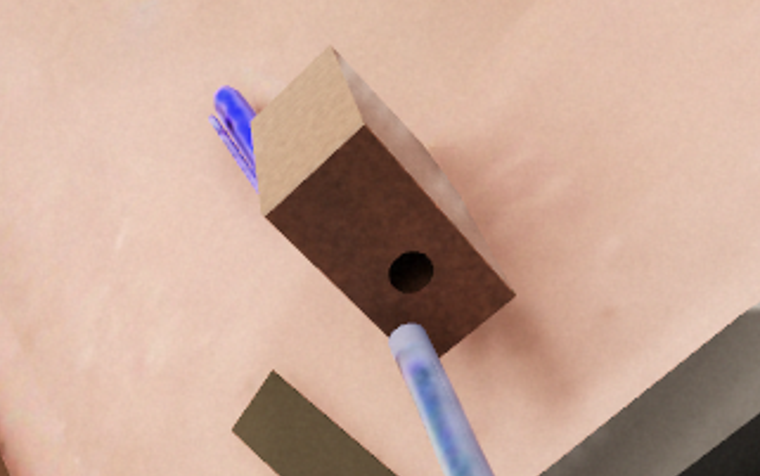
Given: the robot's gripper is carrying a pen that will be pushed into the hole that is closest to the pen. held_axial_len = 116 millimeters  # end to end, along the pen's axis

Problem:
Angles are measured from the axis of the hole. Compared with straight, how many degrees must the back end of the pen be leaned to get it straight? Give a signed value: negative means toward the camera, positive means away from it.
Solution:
-11°
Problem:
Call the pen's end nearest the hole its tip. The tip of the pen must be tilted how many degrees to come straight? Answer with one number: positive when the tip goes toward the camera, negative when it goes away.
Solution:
-11°
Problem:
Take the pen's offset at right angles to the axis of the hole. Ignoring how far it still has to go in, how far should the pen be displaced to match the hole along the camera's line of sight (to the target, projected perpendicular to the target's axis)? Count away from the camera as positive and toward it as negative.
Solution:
-10 mm
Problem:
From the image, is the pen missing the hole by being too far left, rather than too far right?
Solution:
Yes
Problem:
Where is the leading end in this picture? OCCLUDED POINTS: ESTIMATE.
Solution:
(407, 340)
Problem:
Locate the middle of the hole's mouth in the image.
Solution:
(411, 272)
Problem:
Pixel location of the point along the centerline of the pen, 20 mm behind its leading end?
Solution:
(440, 409)
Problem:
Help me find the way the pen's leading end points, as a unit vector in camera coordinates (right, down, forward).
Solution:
[-0.29, -0.69, 0.66]
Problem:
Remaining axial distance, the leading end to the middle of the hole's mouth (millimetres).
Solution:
5 mm
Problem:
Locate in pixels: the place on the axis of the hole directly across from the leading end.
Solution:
(416, 285)
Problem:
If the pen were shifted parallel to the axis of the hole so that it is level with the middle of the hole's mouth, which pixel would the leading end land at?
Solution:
(402, 326)
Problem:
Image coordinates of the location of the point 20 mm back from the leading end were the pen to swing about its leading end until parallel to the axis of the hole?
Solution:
(426, 396)
